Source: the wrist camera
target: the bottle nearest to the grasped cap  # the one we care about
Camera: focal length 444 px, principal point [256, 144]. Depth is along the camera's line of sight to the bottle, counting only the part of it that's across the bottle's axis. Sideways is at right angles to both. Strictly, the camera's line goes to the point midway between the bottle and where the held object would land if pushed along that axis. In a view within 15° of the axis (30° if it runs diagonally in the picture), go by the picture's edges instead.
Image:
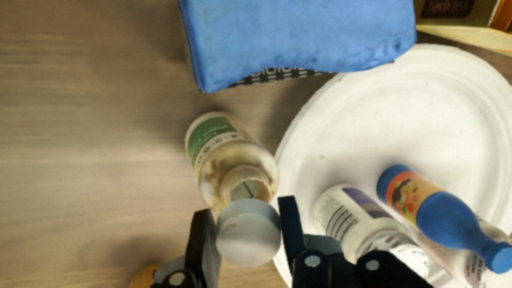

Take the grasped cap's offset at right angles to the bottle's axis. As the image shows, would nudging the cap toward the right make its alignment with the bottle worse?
No
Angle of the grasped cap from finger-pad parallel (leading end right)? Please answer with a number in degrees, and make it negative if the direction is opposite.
0.5
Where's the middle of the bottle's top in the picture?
[250, 198]
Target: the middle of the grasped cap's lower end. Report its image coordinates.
[248, 225]
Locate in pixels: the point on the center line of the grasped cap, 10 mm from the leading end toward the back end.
[248, 240]
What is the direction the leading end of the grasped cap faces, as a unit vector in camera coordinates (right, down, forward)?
[-0.02, -0.45, 0.90]
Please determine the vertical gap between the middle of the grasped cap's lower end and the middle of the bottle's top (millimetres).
21.9
